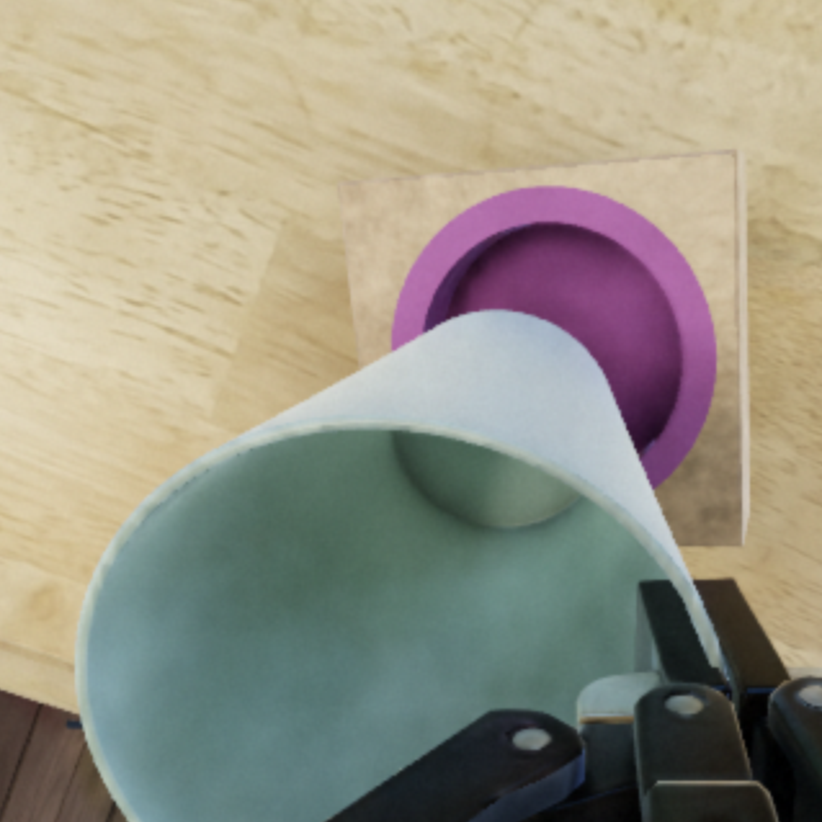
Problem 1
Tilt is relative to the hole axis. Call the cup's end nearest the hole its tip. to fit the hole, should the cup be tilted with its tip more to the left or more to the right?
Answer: right
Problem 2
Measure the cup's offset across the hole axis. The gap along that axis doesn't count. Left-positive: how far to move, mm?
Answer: -10.2 mm
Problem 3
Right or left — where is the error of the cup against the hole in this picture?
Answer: Left
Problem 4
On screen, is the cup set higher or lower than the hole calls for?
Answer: lower
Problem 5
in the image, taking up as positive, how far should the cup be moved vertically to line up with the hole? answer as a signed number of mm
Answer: +14.3 mm
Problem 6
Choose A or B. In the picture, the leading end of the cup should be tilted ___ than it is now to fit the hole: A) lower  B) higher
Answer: A
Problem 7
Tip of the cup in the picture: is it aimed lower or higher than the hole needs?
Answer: higher
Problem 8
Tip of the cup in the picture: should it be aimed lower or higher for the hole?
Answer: lower
